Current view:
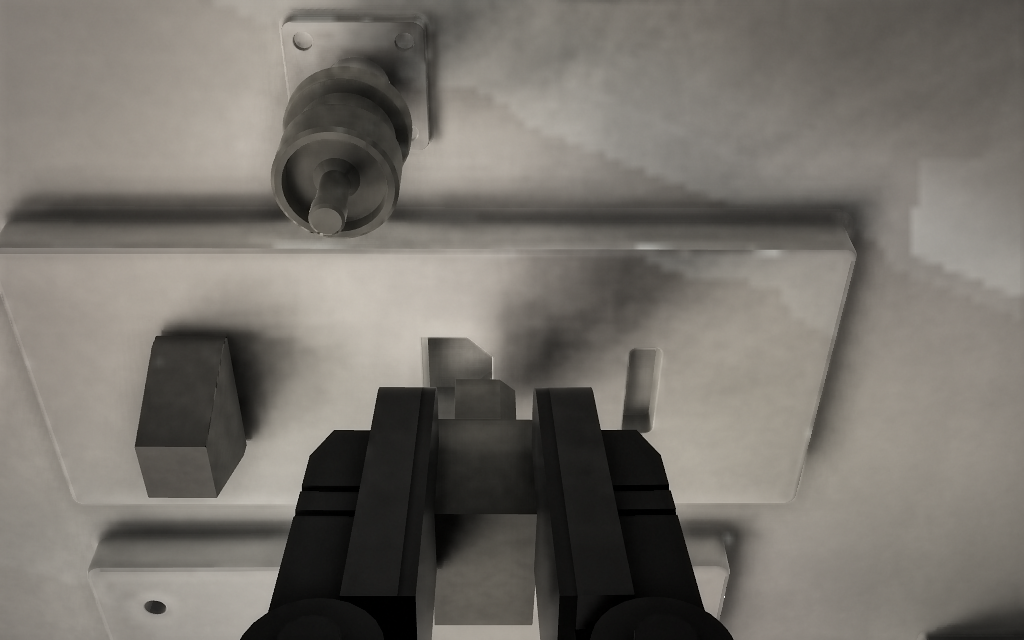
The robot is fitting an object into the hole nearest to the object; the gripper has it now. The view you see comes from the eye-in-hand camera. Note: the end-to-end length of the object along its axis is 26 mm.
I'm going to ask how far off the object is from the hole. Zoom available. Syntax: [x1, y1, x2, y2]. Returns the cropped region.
[300, 220, 700, 620]
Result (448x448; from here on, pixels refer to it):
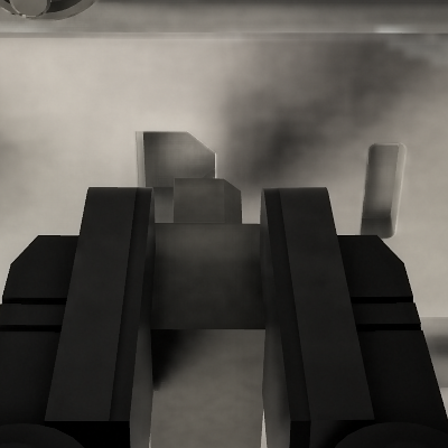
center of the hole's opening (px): [177, 188]
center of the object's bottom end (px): [206, 228]
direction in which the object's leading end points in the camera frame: [-0.02, -0.62, 0.79]
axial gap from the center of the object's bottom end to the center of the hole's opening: 0.9 cm
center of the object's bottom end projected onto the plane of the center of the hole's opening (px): [207, 182]
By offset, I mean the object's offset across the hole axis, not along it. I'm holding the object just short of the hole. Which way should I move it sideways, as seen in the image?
Left.
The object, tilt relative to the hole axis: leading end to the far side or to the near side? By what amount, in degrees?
1° to the near side
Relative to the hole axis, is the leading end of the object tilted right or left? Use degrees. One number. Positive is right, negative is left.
-1
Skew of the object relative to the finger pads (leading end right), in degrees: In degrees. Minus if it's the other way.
0
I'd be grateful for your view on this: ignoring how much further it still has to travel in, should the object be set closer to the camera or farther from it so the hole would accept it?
farther
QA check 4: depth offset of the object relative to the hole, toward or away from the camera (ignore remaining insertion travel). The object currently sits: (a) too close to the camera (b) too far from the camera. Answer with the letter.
a
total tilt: 1°
